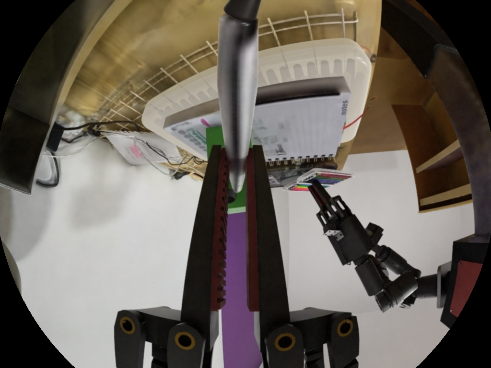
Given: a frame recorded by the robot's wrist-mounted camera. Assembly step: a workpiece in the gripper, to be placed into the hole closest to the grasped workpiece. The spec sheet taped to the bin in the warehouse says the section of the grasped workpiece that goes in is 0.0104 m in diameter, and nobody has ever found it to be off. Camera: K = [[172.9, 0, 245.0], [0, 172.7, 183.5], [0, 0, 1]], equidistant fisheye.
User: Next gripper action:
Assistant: Shift the workpiece 8 mm left and 4 mm down in the image. Then guide it straight in.
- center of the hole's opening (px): [228, 196]
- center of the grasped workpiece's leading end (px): [237, 189]
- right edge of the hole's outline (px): [235, 196]
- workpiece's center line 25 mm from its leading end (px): [237, 181]
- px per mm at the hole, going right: 1.1
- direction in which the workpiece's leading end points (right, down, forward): [-0.04, 0.26, 0.96]

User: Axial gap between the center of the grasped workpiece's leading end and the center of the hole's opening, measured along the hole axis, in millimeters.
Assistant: Unclear when looking along the axis: roughly 5 to 23 mm. A look from the side would help.
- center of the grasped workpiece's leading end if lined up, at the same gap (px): [227, 193]
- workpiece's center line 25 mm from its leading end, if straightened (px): [237, 181]
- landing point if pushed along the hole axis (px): [237, 192]
